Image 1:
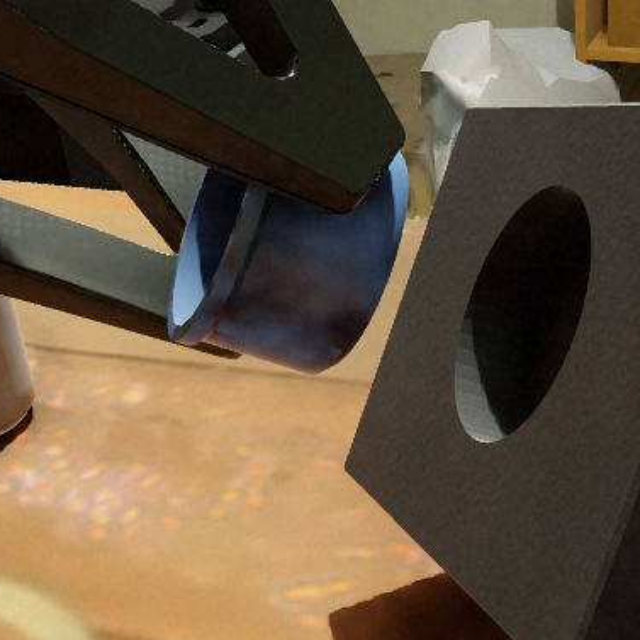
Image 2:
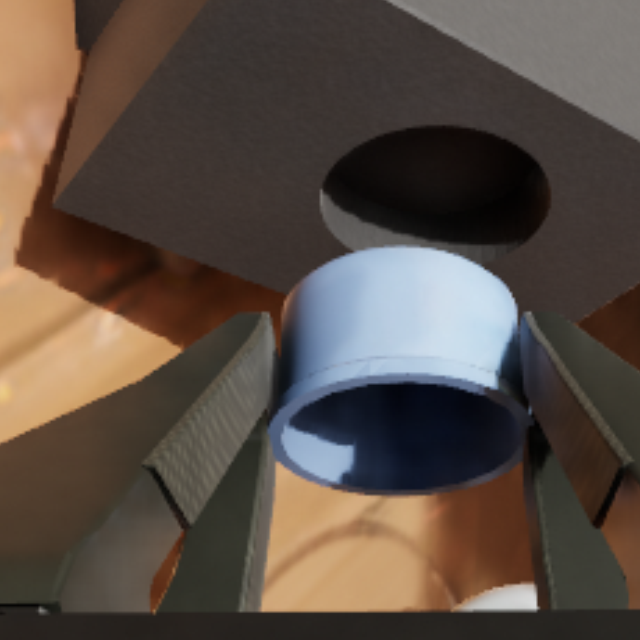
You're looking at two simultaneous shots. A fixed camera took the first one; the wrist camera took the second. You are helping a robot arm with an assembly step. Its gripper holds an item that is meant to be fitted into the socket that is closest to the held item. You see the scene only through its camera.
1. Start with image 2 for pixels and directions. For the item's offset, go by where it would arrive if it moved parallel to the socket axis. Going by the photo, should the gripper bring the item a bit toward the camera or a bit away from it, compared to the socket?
A bit away from the camera, 4 mm.
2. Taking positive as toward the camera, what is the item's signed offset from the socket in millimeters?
+4 mm
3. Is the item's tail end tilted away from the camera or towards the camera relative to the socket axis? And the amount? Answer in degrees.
0 degrees
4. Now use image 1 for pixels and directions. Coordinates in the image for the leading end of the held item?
(360, 260)
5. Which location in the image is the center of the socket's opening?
(517, 313)
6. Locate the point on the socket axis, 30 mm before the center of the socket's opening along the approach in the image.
(308, 240)
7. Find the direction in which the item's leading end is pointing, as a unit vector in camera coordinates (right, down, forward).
[0.87, 0.28, 0.40]
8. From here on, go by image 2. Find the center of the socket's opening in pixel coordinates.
(435, 204)
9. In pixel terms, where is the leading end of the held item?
(399, 307)
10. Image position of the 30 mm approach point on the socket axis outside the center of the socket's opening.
(440, 378)
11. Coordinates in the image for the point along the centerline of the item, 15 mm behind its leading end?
(400, 405)
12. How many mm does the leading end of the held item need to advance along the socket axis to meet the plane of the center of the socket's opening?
21 mm
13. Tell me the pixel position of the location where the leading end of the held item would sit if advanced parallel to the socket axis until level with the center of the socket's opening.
(399, 190)
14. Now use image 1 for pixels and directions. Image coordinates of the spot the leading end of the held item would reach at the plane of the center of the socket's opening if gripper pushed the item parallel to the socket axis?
(498, 309)
